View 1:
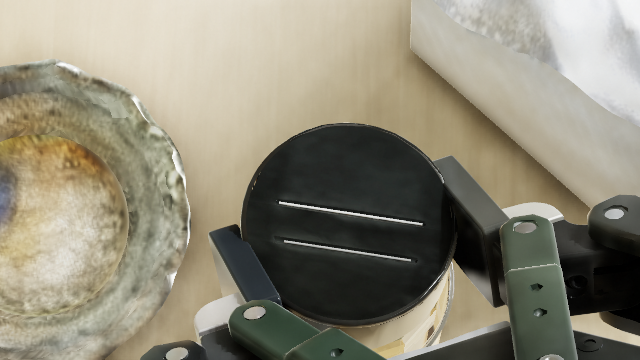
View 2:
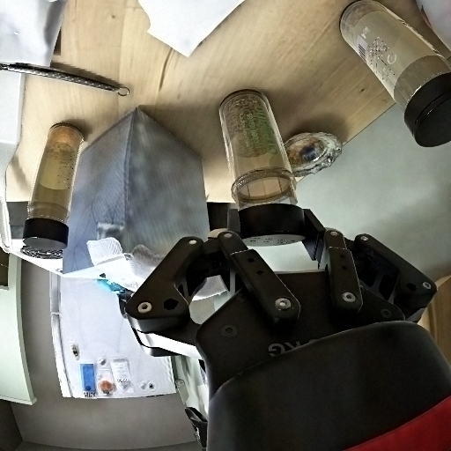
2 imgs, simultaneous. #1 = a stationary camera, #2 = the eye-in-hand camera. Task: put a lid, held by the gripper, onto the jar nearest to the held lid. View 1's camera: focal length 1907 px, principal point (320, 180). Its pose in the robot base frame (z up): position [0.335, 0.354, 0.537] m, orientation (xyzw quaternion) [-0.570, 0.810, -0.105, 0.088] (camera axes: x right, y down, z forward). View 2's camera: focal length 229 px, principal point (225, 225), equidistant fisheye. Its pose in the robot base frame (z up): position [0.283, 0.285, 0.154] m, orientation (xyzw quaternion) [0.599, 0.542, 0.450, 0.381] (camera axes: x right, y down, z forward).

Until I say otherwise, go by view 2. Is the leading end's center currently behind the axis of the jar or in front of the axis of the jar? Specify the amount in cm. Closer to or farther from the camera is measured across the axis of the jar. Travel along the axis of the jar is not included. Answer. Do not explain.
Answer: 0.40 cm behind

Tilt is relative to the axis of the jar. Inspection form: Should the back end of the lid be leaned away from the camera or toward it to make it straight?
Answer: The back end should be leaned 3° toward the camera.

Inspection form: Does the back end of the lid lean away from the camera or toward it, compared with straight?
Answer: The back end leans 3° away from the camera.

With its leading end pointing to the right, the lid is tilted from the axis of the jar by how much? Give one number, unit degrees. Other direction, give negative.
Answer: 7

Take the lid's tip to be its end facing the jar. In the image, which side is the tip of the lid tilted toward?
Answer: Right
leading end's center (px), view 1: (344, 250)
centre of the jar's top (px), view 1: (353, 267)
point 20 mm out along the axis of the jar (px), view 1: (353, 247)
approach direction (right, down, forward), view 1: [0.02, 0.27, 0.96]
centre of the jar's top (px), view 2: (268, 208)
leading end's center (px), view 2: (269, 214)
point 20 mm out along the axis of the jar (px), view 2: (273, 235)
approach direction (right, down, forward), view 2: [-0.13, -0.94, 0.31]
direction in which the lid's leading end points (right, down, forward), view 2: [-0.02, -0.97, 0.24]
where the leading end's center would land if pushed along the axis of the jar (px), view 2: (268, 210)
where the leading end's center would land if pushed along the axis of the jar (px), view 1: (344, 254)

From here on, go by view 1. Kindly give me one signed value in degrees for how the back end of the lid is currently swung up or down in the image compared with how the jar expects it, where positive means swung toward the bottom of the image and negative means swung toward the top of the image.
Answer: -6°

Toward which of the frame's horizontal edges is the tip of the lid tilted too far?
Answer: Toward the bottom edge
